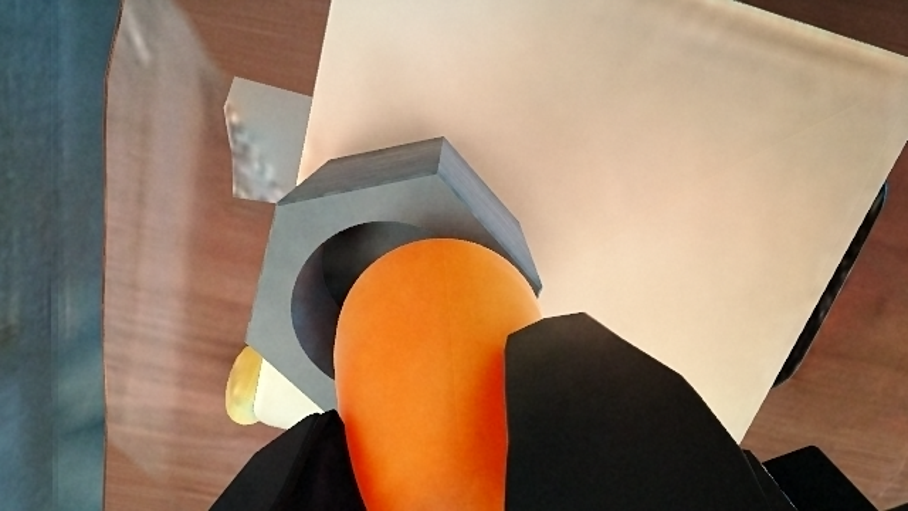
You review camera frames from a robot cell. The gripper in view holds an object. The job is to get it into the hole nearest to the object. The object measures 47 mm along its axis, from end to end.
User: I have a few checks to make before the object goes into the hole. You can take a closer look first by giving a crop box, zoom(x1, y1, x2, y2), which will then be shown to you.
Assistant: zoom(180, 51, 640, 511)
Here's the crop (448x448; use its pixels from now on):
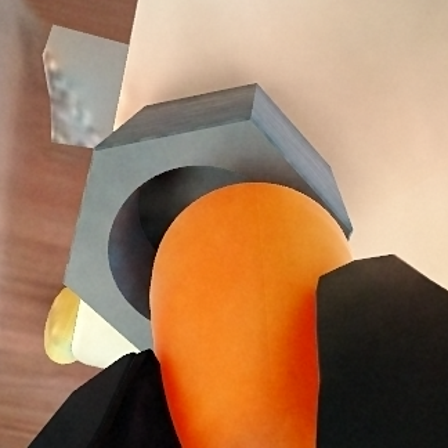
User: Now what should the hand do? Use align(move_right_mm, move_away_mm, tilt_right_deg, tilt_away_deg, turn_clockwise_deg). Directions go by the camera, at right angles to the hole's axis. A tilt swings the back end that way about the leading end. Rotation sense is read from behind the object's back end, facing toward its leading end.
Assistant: align(-9.9, 1.7, -5, -4, 0)
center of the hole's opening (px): (204, 258)
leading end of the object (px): (255, 271)
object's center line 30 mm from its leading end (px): (266, 390)
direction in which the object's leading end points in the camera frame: [-0.07, -0.42, 0.91]
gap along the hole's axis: 5.6 mm
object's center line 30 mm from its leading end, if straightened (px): (249, 375)
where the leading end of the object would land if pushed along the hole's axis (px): (256, 258)
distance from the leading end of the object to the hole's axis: 10.0 mm
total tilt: 6.7 degrees
